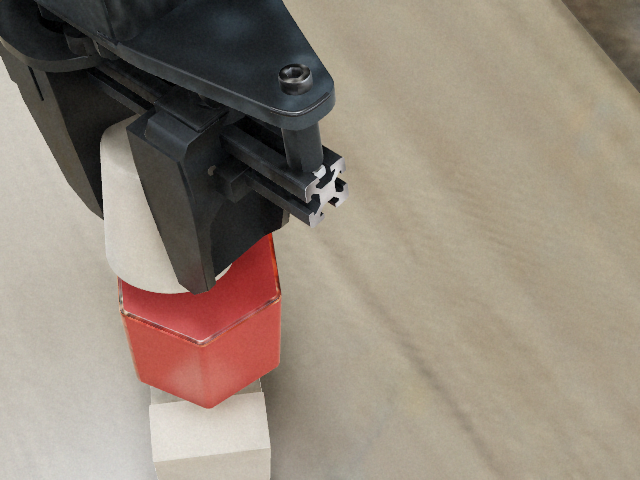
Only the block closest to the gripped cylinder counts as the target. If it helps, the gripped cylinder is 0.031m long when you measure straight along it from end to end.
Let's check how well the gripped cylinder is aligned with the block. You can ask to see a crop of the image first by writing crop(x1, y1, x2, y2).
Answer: crop(0, 70, 340, 410)
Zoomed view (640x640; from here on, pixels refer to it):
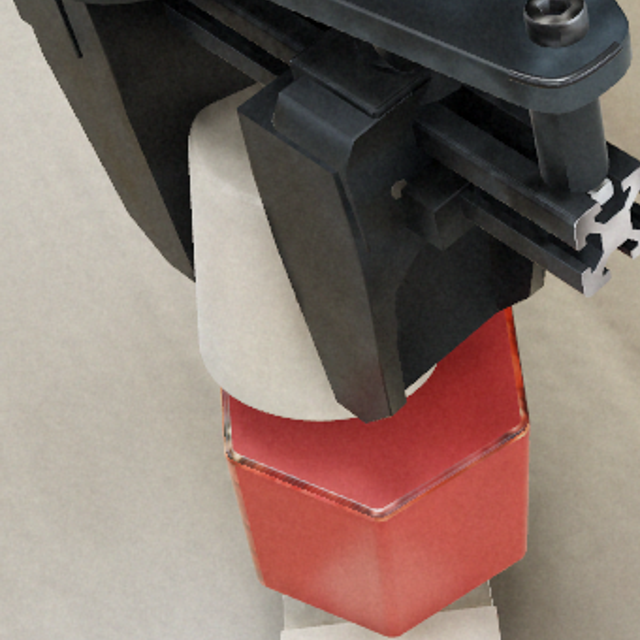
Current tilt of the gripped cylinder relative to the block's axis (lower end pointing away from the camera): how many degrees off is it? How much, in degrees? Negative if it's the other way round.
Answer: -21
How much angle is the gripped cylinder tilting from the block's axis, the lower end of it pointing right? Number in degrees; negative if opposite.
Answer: -6
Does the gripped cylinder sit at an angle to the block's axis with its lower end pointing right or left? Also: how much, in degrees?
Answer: left, 6°
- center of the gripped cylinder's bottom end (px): [321, 343]
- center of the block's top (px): [371, 364]
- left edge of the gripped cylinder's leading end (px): [199, 350]
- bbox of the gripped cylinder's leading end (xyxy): [199, 268, 442, 424]
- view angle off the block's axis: 28°
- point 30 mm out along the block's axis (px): [357, 238]
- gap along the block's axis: 6.9 mm
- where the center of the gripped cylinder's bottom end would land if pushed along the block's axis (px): [326, 370]
